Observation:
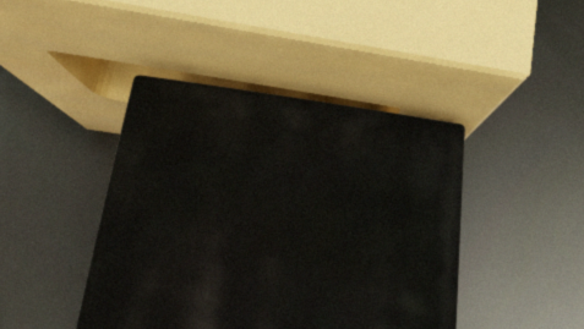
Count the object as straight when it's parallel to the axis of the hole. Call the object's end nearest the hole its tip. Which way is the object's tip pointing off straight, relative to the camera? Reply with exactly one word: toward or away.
away
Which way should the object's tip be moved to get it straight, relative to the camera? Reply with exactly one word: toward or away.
toward
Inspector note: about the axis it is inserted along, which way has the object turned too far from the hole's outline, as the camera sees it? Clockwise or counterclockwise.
clockwise
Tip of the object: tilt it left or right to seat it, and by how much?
Right by 2°
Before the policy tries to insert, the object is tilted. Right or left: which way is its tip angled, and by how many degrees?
Left, 2 degrees
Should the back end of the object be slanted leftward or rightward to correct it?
It should be slanted leftward.
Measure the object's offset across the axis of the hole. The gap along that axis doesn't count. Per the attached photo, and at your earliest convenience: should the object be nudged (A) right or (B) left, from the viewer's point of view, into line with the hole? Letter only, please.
B
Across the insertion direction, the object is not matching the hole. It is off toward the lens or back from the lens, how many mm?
Toward the lens, 4.1 mm.
